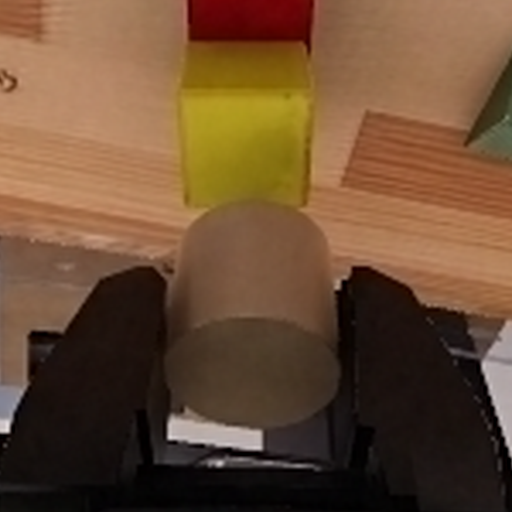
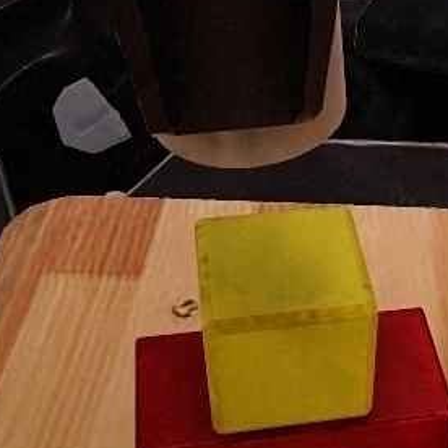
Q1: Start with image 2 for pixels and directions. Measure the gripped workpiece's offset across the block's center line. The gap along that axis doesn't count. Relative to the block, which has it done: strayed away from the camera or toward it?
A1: toward
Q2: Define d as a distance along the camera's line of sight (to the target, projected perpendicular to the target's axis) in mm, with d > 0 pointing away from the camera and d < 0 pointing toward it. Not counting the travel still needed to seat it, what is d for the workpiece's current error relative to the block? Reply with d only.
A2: -2
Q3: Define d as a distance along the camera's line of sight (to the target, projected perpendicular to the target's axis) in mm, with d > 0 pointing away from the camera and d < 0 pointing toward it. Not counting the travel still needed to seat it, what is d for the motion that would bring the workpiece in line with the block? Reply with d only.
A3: 2
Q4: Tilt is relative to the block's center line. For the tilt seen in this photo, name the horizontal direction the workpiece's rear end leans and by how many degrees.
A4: Left, 4°
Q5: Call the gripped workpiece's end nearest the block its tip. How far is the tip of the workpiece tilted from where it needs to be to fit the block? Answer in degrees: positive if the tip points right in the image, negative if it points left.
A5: +4°
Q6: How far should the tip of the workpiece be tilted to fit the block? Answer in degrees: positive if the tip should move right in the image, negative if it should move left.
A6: -4°
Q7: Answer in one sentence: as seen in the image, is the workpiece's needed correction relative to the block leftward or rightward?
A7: Its needed correction is rightward.
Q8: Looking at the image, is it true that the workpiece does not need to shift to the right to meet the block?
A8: No
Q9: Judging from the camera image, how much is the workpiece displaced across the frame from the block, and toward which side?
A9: 4 mm toward the left
